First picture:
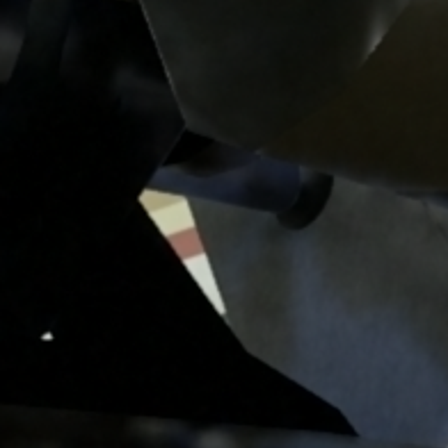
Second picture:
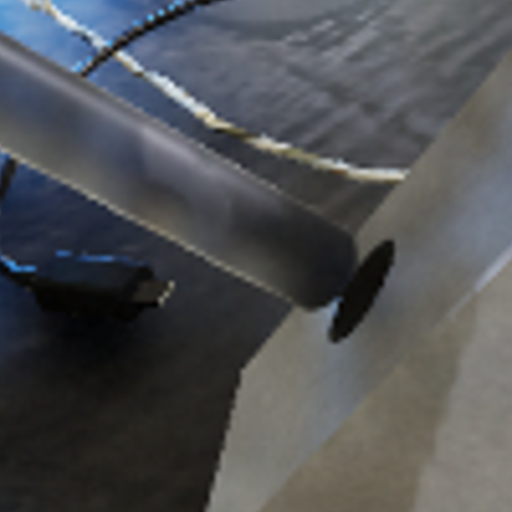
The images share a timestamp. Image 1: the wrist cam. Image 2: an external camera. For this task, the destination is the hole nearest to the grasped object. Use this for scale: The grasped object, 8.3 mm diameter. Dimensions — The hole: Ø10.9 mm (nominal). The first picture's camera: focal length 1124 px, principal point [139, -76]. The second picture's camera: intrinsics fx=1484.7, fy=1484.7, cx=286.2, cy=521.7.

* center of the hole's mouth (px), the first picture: [303, 189]
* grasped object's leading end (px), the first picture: [285, 181]
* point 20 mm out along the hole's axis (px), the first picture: [181, 127]
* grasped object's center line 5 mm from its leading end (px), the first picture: [252, 175]
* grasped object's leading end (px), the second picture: [333, 273]
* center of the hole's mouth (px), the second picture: [361, 291]
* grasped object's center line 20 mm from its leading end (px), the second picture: [149, 172]
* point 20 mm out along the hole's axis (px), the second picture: [173, 180]
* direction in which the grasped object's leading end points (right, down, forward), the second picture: [0.80, 0.35, 0.49]
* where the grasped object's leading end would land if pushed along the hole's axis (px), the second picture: [362, 290]
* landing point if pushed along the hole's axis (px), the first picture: [303, 190]
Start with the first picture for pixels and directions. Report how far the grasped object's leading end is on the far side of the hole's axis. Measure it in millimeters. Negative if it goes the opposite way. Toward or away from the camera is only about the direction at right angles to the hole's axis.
-0.2
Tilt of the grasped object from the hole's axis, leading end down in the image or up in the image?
up
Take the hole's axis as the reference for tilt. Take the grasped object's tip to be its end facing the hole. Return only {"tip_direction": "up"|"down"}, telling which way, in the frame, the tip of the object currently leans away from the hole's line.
{"tip_direction": "up"}
